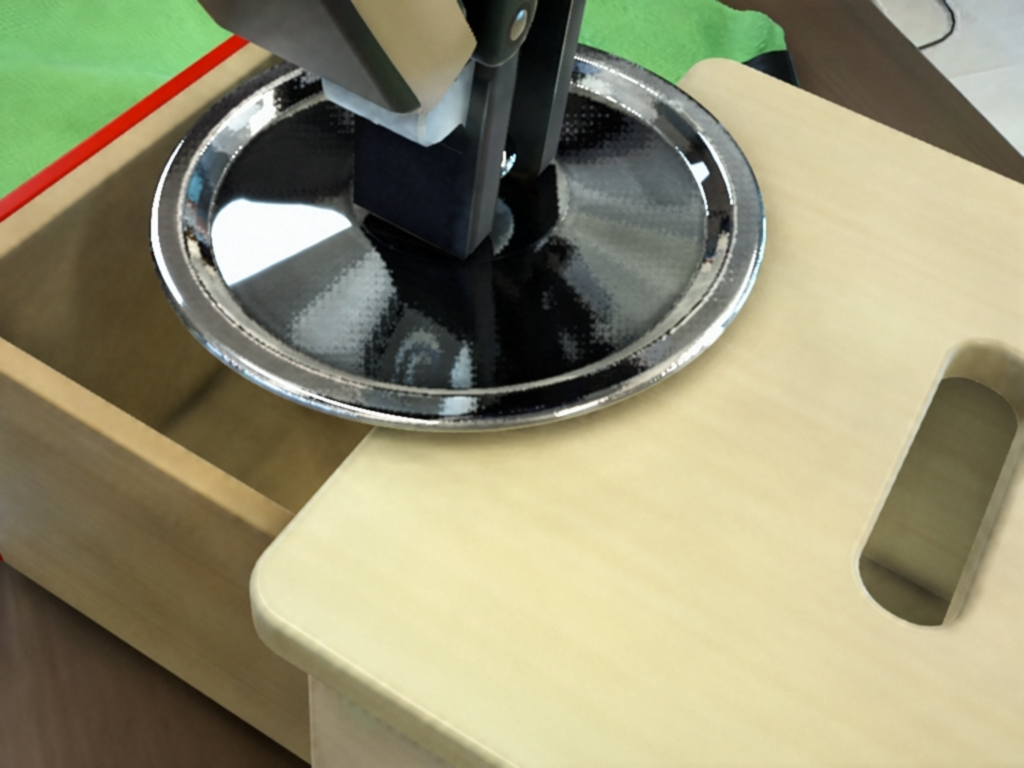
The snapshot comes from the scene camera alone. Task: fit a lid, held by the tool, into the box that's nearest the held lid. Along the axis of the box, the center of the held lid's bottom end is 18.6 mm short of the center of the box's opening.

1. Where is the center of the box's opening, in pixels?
(403, 271)
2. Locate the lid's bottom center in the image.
(460, 207)
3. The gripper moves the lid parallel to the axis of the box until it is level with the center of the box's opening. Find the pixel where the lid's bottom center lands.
(451, 284)
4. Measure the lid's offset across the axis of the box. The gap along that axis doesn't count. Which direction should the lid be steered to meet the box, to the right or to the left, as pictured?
It should be steered to the left.
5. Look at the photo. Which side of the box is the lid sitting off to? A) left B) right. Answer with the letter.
B
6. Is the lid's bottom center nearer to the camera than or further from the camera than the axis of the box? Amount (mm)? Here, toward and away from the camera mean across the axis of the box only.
Nearer, 2.1 mm
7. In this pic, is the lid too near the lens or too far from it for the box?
Too near
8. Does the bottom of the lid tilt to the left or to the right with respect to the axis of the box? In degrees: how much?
Right, 5.7°
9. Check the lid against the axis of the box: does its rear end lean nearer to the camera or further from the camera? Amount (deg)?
Further, 3.0°
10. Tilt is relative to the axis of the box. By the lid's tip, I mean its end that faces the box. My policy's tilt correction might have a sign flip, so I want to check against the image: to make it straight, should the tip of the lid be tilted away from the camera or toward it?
The tip should be tilted away from the camera.
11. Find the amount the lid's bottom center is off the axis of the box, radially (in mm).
8.8 mm
